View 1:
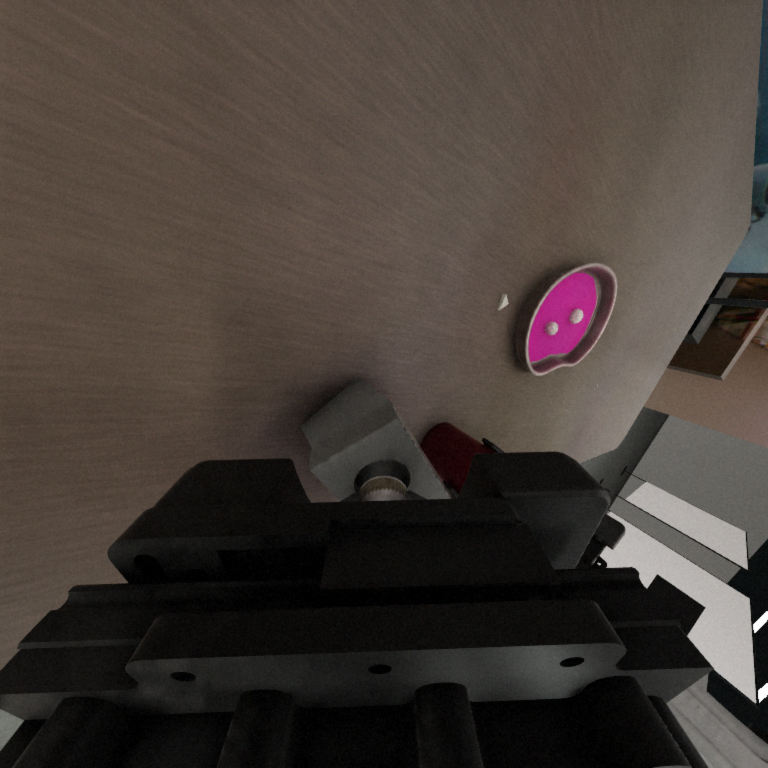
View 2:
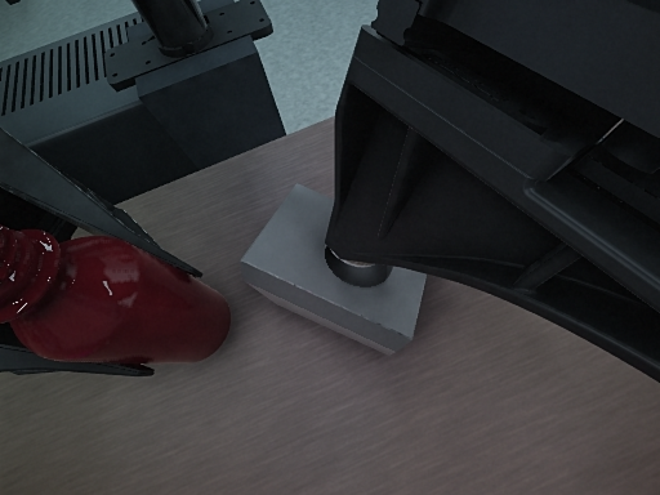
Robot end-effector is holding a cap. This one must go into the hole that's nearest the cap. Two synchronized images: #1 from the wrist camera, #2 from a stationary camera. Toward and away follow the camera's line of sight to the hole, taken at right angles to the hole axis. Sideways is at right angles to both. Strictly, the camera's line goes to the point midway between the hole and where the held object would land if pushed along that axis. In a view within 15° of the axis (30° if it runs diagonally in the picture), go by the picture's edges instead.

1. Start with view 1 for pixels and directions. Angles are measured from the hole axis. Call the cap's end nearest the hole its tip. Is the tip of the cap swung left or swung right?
It's swung right.

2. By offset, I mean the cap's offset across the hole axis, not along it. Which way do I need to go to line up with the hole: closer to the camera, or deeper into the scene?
Closer to the camera.

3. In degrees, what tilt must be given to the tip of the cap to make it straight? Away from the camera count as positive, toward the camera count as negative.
-2°

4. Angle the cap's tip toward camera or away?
toward

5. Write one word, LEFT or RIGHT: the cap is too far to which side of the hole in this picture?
LEFT
